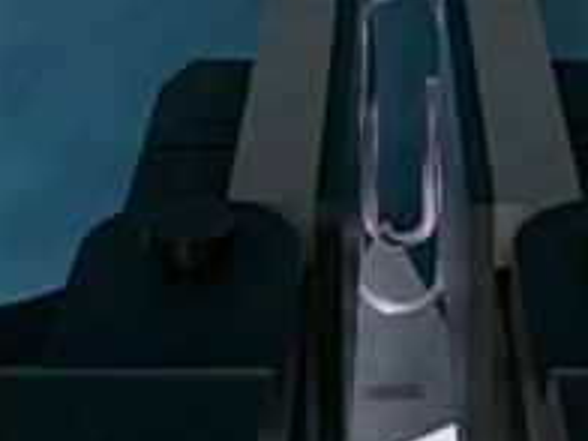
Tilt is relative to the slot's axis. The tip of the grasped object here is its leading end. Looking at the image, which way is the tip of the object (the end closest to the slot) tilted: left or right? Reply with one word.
left
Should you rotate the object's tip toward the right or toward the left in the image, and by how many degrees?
Toward the right, 5°
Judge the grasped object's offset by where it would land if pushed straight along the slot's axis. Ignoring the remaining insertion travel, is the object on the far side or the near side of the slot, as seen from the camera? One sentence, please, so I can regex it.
It is on the far side.
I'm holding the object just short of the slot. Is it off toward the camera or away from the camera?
It's off away from the camera.
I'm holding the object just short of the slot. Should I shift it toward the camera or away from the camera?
I should shift it toward the camera.
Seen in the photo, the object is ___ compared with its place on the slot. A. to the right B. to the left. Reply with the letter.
A
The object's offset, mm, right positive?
2.8 mm
